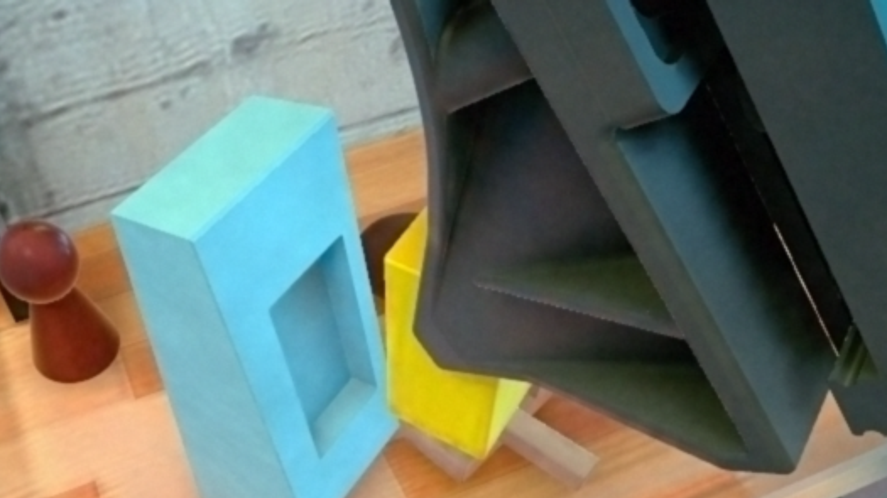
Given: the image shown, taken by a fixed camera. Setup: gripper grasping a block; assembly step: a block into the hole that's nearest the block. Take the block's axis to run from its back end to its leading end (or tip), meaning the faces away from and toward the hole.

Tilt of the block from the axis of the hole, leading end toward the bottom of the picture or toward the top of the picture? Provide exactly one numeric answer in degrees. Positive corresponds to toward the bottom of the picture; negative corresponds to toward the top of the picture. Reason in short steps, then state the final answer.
Leading end at [416, 303]
10 mm back along its center line: [453, 320]
If it were straight, that would be at [452, 315]
The difference has a component of 4.0 px toward the bottom of the picture
At about 4.3 px/mm, that's 4.0 / 4.3 = 0.9 mm
Its back end leans asin(0.9 / 10) = 5° that way, so its leading end points toward the top of the picture
Final answer: -5
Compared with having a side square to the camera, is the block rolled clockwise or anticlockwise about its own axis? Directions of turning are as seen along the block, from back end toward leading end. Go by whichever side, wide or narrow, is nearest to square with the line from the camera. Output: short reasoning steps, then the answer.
Across its leading end, its midline runs from [384, 345] to [445, 264]
Square to the camera, that would run from [390, 358] to [441, 248]
So it's rolled about 36° clockwise
Final answer: Clockwise
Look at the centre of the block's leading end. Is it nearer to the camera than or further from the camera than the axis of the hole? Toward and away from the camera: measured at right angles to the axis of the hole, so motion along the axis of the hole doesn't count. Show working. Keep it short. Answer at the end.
Leading end at [416, 303], hole at [330, 354]
Gap along the axis ≈ 28.0 mm
Pushed straight in, it lands at [323, 273]
Its miss has a component of 33.5 px nearer to the camera
Scale that way ≈ 2.0 px/mm
Offset = 33.5 / 2.0 = 16.8 mm
Final answer: Nearer
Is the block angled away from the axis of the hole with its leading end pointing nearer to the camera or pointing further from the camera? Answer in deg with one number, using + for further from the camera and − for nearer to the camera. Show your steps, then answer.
Leading end at [416, 303]
10 mm back along its center line: [453, 320]
If it were straight, that would be at [452, 315]
The difference has a component of 2.8 px further from the camera
At about 1.78 px/mm, that's 2.8 / 1.78 = 1.6 mm
Its back end leans asin(1.6 / 10) = 9° that way, so its leading end points nearer to the camera
Final answer: -9
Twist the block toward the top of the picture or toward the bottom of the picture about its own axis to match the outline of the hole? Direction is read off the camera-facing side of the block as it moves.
Up
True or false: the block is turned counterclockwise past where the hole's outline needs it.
True
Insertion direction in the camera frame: [-0.77, -0.32, 0.56]
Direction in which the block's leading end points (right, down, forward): [-0.81, -0.42, 0.41]
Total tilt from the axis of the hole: 10°
